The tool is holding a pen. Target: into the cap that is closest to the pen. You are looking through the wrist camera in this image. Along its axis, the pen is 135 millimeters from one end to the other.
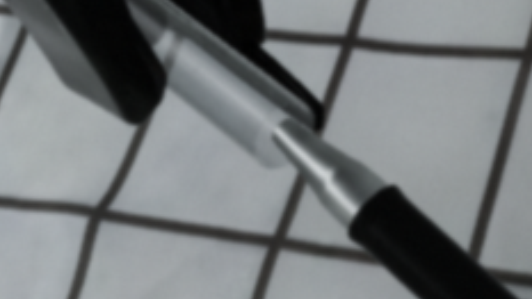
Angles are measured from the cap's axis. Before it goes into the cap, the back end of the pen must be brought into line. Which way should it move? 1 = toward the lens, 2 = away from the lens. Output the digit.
1
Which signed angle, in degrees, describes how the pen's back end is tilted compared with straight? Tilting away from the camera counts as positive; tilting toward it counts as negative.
+18°
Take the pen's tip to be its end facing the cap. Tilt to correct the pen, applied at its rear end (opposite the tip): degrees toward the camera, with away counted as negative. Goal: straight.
18°
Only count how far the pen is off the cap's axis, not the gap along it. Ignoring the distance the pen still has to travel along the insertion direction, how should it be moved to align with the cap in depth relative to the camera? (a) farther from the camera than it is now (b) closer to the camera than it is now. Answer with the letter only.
a
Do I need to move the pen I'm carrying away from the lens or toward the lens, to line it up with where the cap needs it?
I need to move it away from the lens.
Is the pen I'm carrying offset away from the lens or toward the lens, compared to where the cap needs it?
It's offset toward the lens.
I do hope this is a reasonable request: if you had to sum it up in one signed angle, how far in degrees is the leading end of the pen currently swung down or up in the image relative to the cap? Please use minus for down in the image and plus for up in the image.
+4°
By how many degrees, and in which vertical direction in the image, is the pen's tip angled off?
4° up
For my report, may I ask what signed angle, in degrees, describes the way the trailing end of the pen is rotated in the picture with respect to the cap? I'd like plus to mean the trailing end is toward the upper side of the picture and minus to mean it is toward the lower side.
-4°
